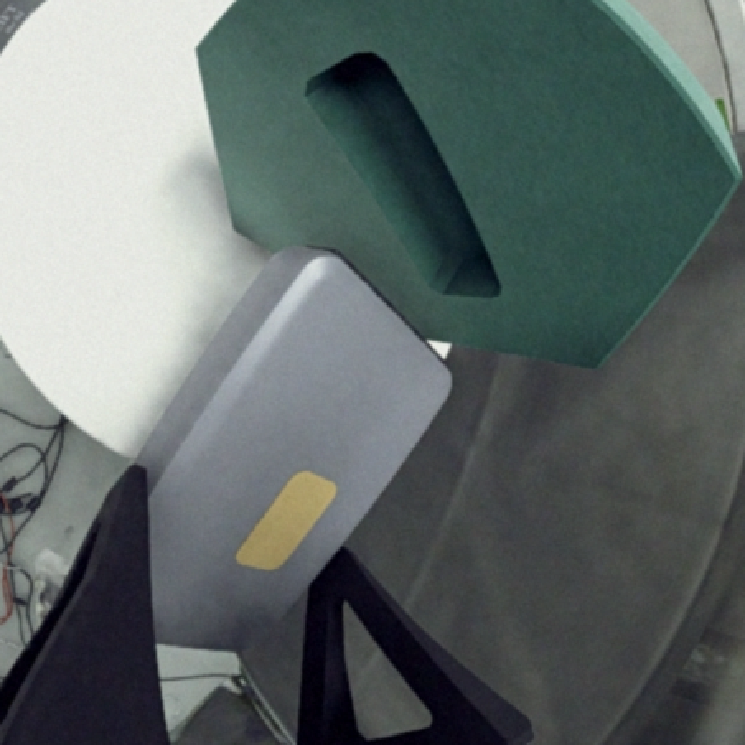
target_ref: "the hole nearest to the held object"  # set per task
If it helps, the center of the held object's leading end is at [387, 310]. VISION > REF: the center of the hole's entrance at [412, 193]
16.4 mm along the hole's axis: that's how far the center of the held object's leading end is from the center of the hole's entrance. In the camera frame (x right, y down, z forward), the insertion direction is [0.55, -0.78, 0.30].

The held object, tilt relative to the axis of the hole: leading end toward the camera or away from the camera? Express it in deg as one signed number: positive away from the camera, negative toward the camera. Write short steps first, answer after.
If it were straight, the held object would be seen about 63° from end-on
It's seen about 77° from end-on
Its rear end leans 77 - 63 = 14° away from the camera, so its leading end points toward the camera
Final answer: -14
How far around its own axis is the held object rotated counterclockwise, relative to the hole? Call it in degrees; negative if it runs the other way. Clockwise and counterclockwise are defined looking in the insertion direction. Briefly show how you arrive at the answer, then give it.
Across its leading end, its midline runs from [319, 243] to [435, 360]
Matched to the hole, that would run from [320, 244] to [434, 359]
So it's rolled about 1° counterclockwise
Final answer: 1
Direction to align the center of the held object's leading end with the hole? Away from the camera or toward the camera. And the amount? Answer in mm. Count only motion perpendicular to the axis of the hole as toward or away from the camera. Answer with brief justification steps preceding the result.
Leading end at [387, 310], hole at [412, 193]
Gap along the axis ≈ 16.4 mm
Pushed straight in, it lands at [416, 267]
Its miss has a component of 57.7 px away from the camera
Scale that way ≈ 2.41 px/mm
Offset = 57.7 / 2.41 = 23.9 mm
Final answer: Toward, 23.9 mm
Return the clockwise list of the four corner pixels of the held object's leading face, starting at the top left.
[304, 242], [337, 245], [453, 367], [419, 352]
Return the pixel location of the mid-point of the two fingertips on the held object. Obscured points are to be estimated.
[242, 526]
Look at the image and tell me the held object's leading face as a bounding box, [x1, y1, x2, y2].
[304, 242, 453, 367]
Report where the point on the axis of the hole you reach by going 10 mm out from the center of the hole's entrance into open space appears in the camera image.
[392, 219]
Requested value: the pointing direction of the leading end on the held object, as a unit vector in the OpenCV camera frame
[0.57, -0.82, 0.07]
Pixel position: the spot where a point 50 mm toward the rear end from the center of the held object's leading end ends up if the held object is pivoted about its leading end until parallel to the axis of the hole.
[273, 473]
